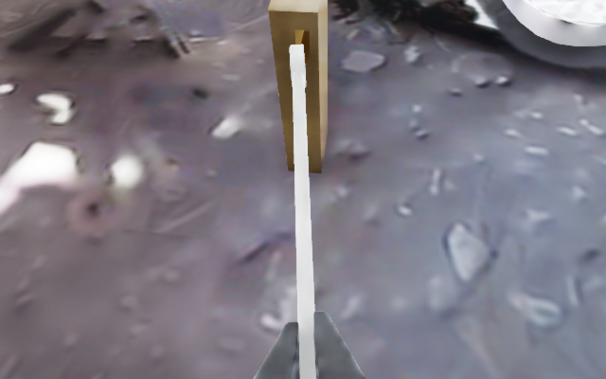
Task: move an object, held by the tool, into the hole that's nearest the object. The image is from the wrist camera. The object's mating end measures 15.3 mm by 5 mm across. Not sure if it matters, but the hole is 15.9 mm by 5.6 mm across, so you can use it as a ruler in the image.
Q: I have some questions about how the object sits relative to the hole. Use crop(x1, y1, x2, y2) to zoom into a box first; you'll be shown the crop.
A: crop(150, 0, 400, 250)
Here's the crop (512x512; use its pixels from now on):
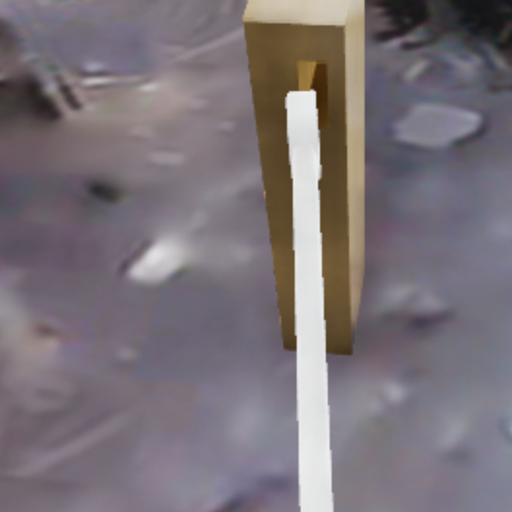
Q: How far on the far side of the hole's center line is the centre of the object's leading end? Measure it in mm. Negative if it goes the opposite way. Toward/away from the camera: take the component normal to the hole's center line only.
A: -6.1
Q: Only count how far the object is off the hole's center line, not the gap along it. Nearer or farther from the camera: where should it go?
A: farther
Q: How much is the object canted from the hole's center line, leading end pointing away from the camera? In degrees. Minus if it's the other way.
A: 2
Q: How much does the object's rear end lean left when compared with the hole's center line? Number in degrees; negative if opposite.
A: -9
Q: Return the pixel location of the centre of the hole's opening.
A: x=313, y=96
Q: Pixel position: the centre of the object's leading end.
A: x=303, y=108
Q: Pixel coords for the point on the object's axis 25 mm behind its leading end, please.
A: x=306, y=205
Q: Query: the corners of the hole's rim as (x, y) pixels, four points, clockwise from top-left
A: x=297, y=60, x=326, y=62, x=329, y=129, x=301, y=127
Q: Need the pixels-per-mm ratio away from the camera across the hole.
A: 4.2
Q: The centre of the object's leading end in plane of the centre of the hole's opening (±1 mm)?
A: No
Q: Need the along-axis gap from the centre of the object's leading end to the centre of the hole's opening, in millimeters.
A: 11.7 mm
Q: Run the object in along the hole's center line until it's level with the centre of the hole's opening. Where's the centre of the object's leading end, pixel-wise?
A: x=312, y=69
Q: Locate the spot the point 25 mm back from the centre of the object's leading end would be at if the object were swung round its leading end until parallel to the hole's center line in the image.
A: x=281, y=204
